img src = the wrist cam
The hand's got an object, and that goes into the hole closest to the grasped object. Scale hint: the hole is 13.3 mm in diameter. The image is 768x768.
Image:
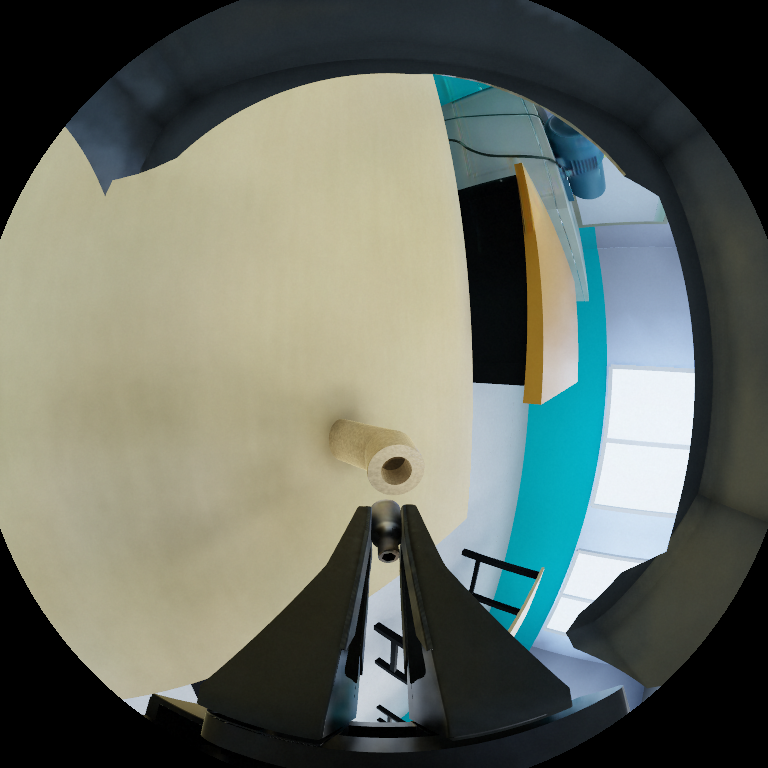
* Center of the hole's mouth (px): [396, 471]
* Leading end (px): [384, 510]
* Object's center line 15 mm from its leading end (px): [387, 538]
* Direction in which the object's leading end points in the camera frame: [-0.05, -0.28, 0.96]
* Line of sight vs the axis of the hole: 29°
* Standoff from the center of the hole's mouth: 14.2 mm
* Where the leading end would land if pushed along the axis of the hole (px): [380, 491]
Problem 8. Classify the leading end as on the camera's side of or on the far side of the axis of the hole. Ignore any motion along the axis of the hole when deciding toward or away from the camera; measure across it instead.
Far side
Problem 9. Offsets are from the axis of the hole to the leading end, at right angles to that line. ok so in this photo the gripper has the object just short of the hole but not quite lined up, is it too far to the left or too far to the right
too far to the left
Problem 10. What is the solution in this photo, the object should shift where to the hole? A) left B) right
B
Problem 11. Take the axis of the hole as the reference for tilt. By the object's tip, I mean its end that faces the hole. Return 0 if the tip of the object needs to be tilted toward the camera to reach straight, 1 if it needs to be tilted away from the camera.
1
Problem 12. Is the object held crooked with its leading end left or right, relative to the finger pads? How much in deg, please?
4° left
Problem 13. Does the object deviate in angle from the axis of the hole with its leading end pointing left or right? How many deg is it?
5° right
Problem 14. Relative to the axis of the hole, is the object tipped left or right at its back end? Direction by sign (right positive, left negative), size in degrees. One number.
-5
